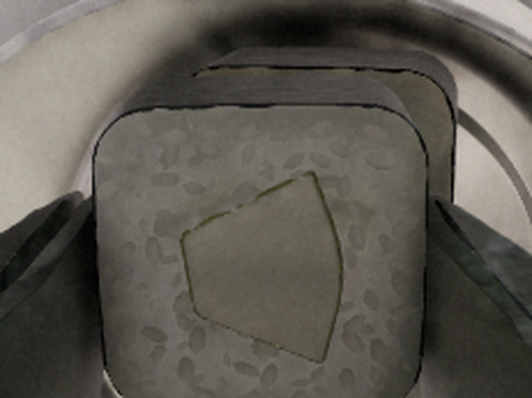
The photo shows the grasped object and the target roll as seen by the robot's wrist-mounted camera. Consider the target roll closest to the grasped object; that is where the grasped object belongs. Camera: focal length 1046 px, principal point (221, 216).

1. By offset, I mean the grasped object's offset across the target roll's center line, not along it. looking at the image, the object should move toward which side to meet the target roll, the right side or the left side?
the right side
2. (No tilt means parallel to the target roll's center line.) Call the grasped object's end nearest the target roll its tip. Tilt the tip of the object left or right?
Right
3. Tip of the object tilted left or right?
Left
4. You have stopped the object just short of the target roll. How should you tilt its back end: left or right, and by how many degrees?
Left, 9.9°
